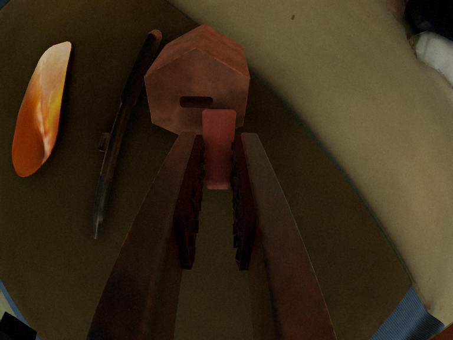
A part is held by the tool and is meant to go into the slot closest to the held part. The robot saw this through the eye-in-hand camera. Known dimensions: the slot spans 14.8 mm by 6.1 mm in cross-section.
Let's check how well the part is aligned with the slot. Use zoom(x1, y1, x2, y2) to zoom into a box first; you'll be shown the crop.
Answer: zoom(140, 70, 280, 210)
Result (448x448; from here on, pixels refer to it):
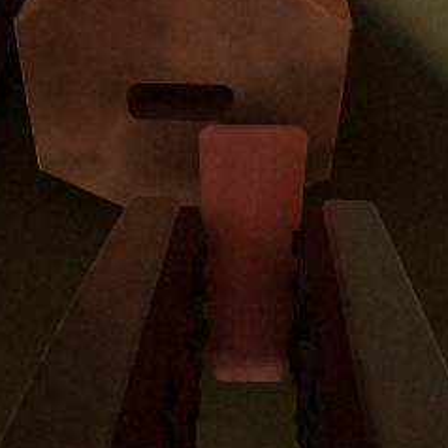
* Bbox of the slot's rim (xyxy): [126, 82, 234, 121]

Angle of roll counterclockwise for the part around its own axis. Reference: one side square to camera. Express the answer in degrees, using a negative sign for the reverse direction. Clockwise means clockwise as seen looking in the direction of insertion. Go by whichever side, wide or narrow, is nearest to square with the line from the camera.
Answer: 0.5
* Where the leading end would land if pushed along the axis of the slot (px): [254, 101]
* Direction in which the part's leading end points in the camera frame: [-0.01, -0.86, 0.51]
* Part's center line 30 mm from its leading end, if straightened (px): [248, 315]

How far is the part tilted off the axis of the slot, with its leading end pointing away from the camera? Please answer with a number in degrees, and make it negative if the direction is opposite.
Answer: -8.1

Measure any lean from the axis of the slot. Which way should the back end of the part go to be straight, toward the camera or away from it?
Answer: Toward the camera, by 8.1°.
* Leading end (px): [253, 134]

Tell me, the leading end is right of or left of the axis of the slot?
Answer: Right

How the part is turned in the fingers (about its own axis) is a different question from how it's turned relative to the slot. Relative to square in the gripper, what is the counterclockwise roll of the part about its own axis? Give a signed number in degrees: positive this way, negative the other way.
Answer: 0.2

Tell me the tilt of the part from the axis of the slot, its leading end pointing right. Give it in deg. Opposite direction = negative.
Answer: -1.1
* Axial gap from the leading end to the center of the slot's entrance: 7.8 mm
